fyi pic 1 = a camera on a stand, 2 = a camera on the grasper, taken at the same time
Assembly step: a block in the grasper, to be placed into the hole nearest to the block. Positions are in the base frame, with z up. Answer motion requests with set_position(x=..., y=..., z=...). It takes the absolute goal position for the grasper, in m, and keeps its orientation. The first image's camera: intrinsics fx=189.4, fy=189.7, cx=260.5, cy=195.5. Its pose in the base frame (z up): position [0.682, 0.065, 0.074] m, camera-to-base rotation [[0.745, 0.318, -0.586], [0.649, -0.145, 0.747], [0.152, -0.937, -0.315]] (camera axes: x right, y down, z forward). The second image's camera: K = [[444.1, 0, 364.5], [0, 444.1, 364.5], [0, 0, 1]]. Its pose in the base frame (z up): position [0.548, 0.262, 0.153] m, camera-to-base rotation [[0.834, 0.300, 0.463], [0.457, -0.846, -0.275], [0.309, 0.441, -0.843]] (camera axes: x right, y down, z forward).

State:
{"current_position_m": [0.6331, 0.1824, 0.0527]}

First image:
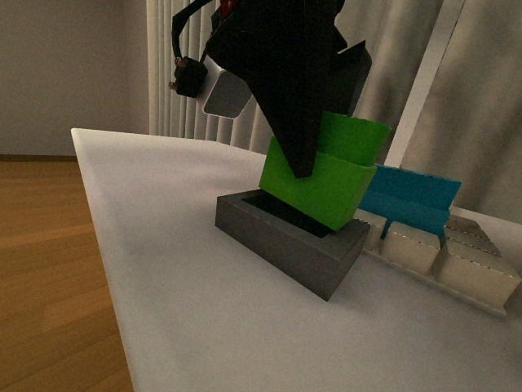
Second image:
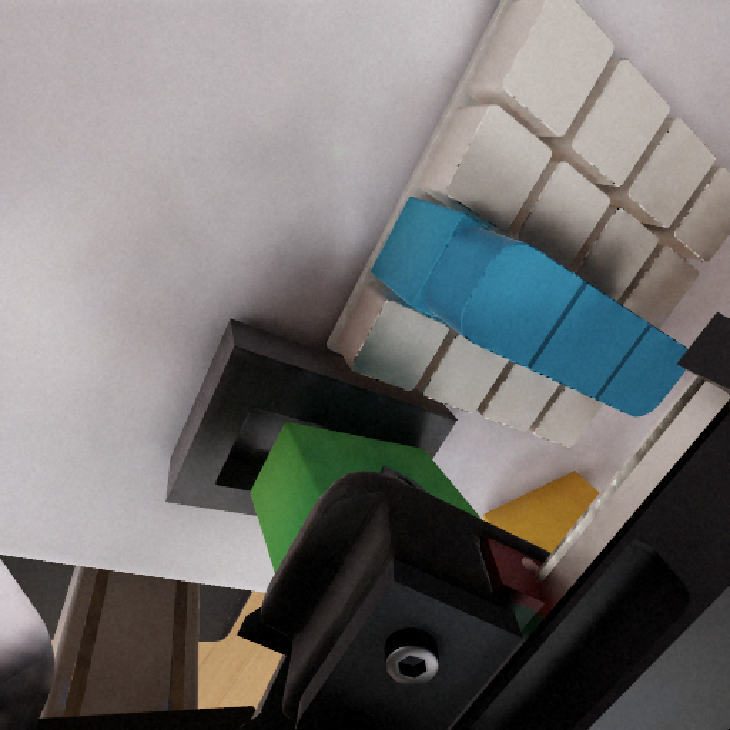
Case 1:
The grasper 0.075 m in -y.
set_position(x=0.6331, y=0.1074, z=0.0527)
